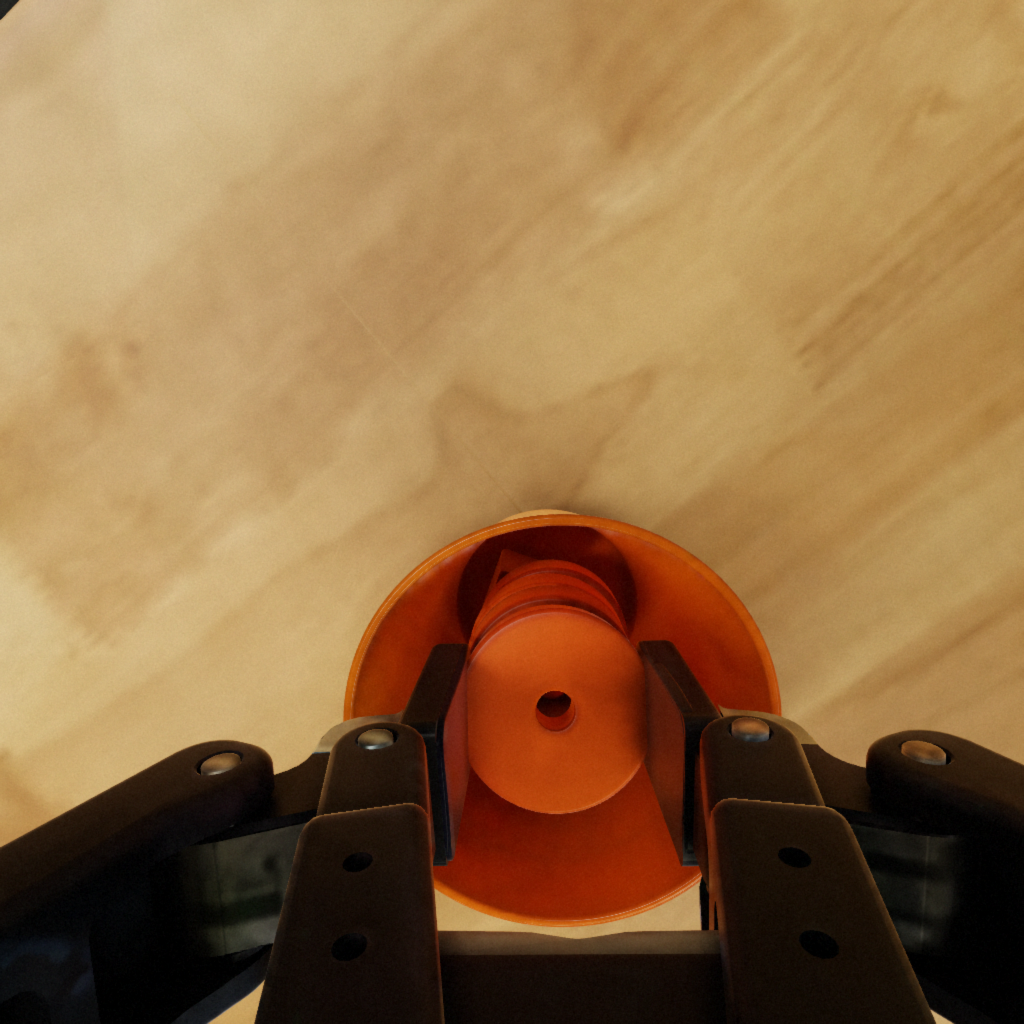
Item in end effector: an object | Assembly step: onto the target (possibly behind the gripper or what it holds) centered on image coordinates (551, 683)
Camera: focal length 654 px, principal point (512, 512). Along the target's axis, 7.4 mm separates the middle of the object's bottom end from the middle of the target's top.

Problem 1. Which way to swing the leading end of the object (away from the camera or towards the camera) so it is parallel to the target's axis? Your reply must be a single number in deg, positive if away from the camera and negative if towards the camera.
-12
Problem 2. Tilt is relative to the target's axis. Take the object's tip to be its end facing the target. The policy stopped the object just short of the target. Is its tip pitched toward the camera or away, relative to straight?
Its tip is pitched away from the camera.
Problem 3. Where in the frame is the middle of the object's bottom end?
(553, 698)
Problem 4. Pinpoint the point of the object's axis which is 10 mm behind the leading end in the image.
(554, 710)
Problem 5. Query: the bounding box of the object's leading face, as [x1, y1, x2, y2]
[460, 604, 646, 794]
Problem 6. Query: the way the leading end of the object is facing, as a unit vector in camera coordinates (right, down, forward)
[0.04, 0.07, 1.00]
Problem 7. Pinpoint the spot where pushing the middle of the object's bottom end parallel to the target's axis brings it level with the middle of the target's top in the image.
(551, 683)
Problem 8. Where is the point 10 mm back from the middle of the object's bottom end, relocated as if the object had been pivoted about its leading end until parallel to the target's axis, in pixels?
(555, 722)
